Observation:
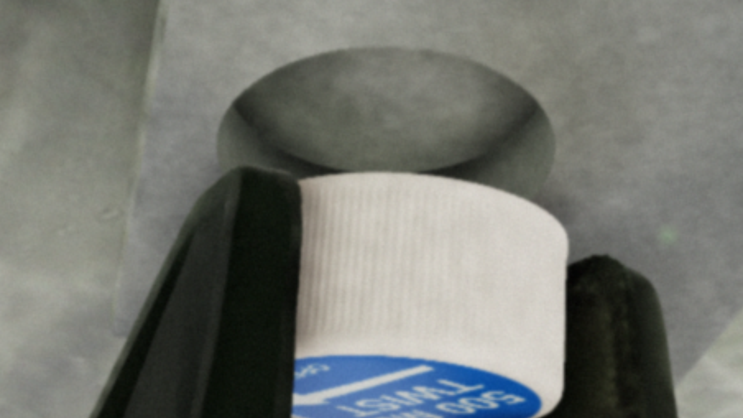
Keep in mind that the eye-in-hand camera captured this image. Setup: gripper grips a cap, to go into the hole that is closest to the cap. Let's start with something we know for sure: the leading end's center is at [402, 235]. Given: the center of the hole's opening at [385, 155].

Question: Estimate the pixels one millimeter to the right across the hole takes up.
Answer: 10.8

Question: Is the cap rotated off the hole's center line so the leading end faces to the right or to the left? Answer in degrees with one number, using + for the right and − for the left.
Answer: 3

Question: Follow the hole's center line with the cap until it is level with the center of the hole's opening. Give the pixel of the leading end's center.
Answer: [401, 172]

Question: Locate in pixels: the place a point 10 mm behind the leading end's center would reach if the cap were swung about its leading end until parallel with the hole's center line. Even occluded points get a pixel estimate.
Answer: [402, 333]

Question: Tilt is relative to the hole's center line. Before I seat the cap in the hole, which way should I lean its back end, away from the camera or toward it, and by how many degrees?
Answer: Toward the camera, by 12 degrees.

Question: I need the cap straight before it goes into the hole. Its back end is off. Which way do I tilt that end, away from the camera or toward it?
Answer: Toward the camera.

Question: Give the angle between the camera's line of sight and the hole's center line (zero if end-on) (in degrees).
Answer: 54°

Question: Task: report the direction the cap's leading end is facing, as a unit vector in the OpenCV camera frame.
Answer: [0.08, -0.89, 0.45]

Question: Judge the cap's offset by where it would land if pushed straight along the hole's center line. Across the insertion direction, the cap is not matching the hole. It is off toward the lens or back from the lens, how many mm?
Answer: Back from the lens, 2.8 mm.

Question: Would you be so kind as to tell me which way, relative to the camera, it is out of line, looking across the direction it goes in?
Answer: Away from the camera

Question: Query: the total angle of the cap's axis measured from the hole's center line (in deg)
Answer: 13°
